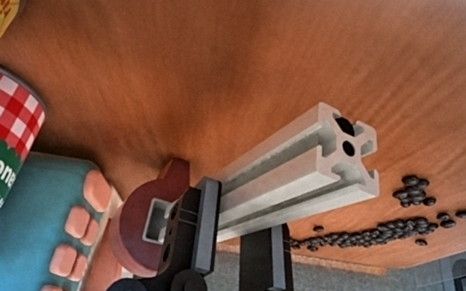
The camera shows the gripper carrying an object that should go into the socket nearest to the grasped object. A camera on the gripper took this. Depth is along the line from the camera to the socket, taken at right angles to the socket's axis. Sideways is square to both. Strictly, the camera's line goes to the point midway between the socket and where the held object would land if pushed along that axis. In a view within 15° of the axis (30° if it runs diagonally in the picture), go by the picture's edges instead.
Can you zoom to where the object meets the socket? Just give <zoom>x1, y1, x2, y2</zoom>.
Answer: <zoom>140, 170, 260, 290</zoom>
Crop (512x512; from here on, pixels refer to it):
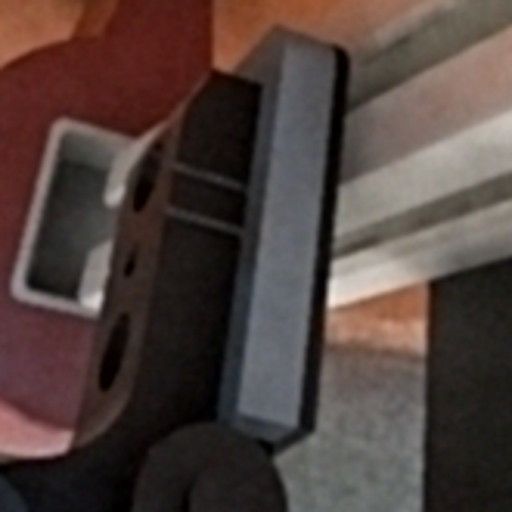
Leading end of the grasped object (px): (169, 245)
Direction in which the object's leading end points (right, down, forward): [-0.47, 0.36, 0.81]
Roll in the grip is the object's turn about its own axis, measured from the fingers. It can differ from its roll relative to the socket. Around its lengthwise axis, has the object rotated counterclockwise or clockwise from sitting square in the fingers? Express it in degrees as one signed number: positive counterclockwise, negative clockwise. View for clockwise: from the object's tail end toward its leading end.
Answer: 0
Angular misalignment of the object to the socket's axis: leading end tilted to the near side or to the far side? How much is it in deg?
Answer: 1 degree to the far side
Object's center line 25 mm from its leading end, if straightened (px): (240, 208)
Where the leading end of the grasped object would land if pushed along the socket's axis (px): (158, 251)
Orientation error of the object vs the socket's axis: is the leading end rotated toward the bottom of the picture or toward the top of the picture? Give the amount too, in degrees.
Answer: 1 degree up
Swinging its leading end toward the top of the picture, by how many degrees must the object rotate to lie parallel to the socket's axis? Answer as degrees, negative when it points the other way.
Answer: -1
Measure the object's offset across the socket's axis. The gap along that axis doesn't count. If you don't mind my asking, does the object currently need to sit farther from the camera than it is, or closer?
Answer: closer
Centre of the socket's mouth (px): (120, 226)
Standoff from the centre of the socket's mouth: 4.5 mm
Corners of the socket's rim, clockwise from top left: (62, 128), (209, 170), (178, 326), (21, 288)
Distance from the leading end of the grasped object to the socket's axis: 6.4 mm
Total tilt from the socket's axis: 2 degrees
